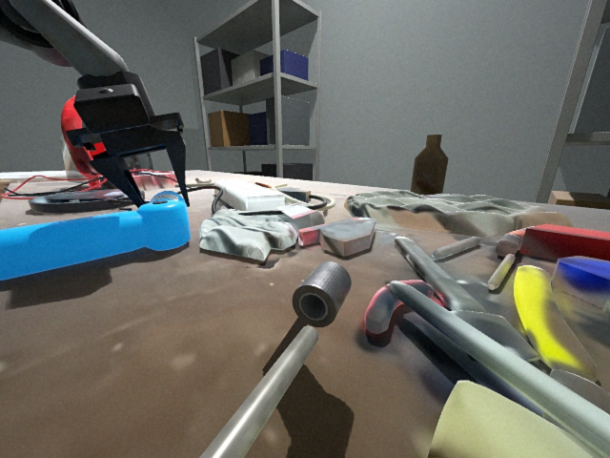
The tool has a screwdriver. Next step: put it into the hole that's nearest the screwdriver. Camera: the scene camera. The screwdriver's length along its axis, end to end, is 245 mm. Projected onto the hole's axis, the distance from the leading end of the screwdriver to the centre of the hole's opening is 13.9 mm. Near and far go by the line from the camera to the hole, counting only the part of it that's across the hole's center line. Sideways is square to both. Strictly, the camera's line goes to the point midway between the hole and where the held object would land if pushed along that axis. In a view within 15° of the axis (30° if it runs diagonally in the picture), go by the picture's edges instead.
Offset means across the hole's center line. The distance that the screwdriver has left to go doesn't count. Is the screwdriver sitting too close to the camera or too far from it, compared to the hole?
Too close
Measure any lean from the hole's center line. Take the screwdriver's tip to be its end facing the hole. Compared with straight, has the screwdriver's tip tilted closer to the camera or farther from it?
Farther from the camera.
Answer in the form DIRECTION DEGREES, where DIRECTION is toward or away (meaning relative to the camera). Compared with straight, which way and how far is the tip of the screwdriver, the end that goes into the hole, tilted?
away 7
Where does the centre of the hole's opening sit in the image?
(313, 306)
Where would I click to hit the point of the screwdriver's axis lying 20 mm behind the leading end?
(270, 390)
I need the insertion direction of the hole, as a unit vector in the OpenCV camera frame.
[0.41, -0.27, 0.87]
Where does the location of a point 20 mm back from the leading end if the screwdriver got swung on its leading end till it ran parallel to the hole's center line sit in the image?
(270, 400)
